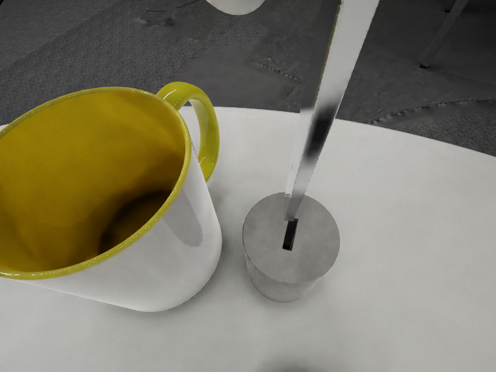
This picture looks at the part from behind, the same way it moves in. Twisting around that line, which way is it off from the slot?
Counterclockwise.
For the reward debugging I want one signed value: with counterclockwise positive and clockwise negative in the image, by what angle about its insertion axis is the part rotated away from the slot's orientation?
11°
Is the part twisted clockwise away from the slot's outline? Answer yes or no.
No
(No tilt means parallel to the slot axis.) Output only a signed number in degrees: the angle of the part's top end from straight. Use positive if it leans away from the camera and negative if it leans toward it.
-7
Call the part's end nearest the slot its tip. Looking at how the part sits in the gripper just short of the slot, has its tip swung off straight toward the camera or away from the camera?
Its tip has swung 7° away from the camera.
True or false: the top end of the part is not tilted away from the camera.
True
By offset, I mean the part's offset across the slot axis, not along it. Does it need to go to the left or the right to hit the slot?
right
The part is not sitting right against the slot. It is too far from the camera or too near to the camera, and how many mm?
Too far from the camera, by 3.9 mm.
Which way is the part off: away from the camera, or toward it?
away
